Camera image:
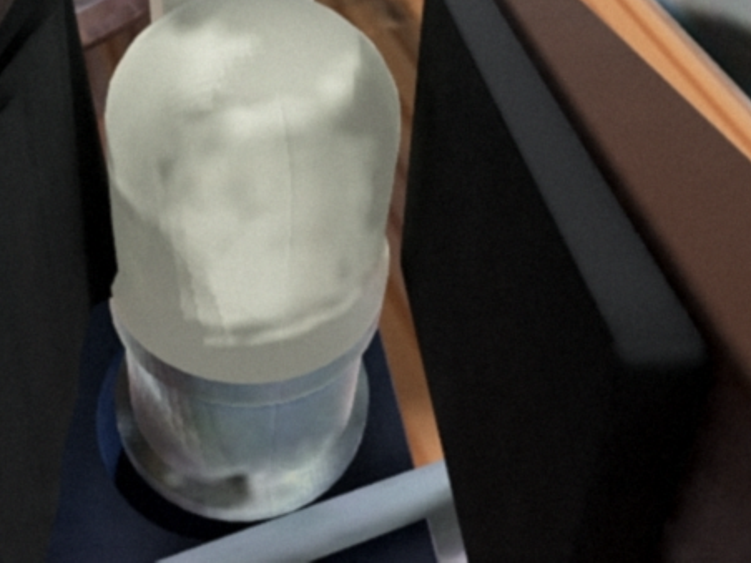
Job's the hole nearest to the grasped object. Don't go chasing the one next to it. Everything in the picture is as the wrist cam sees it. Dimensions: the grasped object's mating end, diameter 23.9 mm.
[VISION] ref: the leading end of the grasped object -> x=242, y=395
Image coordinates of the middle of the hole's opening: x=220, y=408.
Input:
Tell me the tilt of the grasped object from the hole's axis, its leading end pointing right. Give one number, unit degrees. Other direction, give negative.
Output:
0.8
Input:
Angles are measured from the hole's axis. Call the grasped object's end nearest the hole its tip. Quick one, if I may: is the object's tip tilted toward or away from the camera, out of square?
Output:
Toward
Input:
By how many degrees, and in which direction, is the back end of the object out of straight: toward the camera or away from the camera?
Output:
9.6°, away from the camera
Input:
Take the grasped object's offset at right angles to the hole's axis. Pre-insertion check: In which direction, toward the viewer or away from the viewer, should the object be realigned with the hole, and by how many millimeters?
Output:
Away from the viewer, 1.6 mm
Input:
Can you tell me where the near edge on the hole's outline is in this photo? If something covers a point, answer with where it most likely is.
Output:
x=212, y=541
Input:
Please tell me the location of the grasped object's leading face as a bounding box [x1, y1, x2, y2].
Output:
[116, 294, 365, 520]
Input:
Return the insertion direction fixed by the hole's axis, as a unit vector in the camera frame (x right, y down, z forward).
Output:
[-0.06, 0.66, 0.75]
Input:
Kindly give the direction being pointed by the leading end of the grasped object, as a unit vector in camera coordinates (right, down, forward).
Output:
[-0.05, 0.78, 0.63]
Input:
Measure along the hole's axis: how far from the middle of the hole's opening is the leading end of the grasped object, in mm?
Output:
7.5 mm
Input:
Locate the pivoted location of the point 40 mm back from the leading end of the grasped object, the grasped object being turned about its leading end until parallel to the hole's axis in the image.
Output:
x=261, y=142
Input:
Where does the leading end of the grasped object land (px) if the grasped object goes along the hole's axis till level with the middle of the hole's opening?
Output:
x=240, y=424
